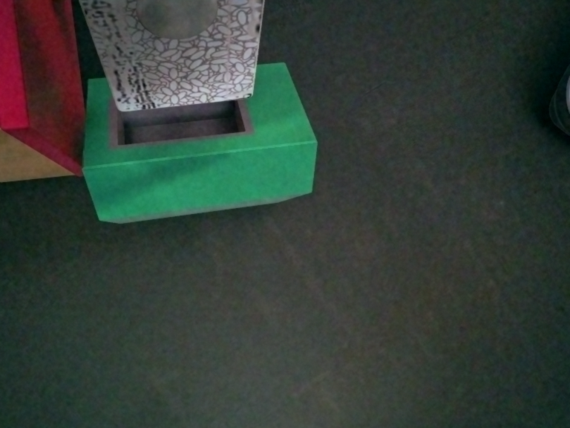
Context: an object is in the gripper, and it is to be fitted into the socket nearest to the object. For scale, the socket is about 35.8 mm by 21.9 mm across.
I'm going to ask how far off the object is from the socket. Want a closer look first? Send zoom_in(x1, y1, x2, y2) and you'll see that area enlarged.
zoom_in(30, 0, 290, 260)
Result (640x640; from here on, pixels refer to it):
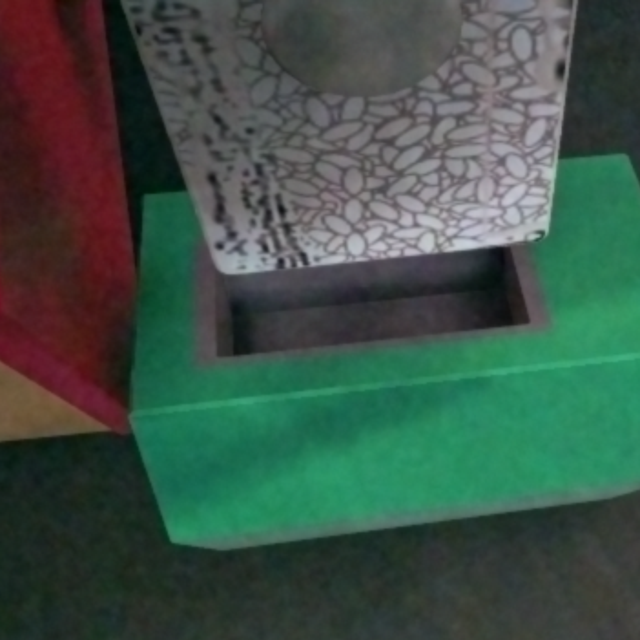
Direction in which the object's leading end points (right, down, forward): [-0.12, 0.36, 0.92]
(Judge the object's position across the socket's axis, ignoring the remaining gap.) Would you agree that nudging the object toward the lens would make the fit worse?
Yes
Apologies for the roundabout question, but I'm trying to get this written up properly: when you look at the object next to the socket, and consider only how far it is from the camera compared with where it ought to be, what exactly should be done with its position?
Move it farther from the camera
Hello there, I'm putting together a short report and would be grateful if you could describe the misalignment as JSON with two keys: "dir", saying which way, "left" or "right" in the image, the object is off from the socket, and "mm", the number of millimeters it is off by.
{"dir": "right", "mm": 2.1}
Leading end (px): (373, 177)
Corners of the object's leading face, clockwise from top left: (200, 113), (514, 86), (548, 243), (219, 279)
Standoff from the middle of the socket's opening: 16.5 mm
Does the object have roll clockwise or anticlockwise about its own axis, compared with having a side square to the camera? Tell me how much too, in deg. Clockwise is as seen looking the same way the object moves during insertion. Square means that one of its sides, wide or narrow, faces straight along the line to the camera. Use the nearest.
Anticlockwise, 2.4 degrees
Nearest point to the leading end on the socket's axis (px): (352, 161)
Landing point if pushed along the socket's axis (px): (388, 299)
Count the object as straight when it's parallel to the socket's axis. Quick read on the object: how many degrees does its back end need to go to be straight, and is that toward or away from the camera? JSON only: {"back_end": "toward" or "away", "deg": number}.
{"back_end": "away", "deg": 21.2}
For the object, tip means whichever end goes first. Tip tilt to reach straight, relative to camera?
21.2° toward the camera.
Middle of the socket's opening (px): (368, 282)
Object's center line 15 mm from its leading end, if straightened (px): (357, 46)
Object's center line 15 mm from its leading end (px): (363, 83)
